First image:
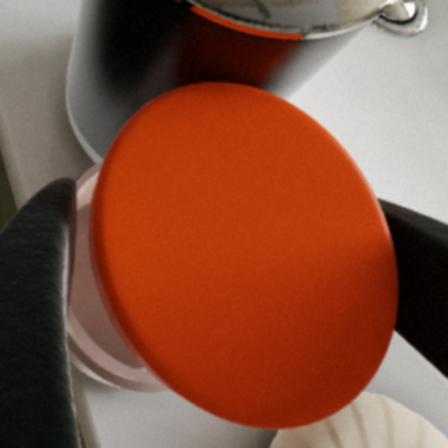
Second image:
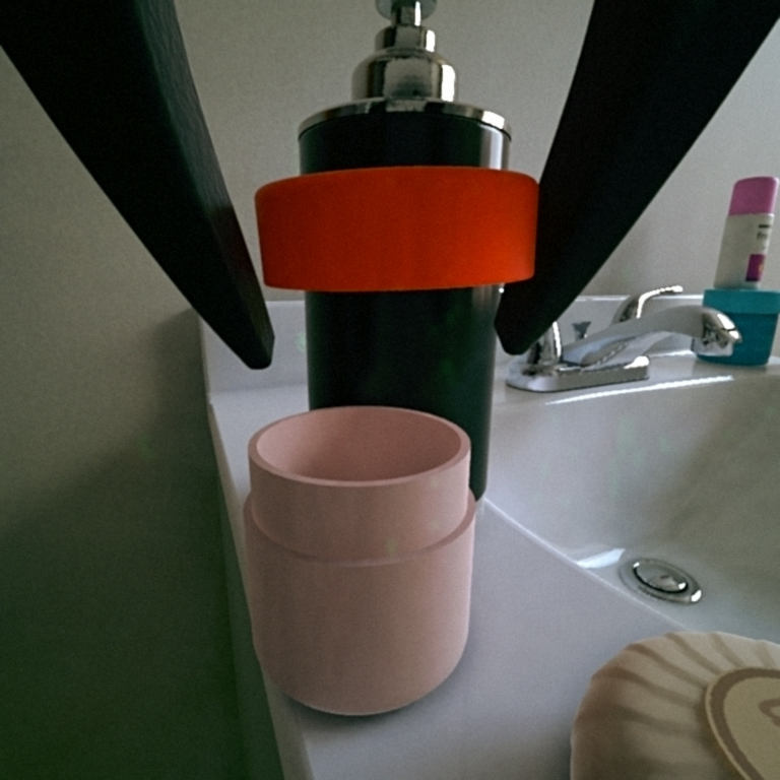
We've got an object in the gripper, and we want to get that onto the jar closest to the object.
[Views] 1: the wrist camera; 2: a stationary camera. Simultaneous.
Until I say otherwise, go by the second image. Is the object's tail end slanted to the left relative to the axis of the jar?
yes
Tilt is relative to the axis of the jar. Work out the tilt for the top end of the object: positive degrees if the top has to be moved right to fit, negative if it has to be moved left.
+3°
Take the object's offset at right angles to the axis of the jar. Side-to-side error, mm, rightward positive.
8.1 mm
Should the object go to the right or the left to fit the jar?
It should go to the left.
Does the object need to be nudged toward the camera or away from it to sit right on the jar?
Away from it
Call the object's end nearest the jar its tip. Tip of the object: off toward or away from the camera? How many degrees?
Away, 3°
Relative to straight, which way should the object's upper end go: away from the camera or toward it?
Its upper end should go away from the camera.
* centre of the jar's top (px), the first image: (148, 255)
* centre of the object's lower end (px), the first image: (219, 238)
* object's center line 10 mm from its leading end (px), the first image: (232, 233)
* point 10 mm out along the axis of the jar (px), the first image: (156, 250)
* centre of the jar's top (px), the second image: (360, 437)
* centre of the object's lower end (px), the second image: (397, 278)
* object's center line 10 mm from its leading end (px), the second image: (396, 228)
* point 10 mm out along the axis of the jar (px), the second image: (360, 395)
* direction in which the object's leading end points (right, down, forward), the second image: [0.03, 0.95, 0.30]
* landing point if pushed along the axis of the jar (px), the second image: (395, 438)
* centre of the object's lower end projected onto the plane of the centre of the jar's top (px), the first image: (180, 261)
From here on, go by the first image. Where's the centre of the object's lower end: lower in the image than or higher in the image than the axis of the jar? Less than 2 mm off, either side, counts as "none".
none
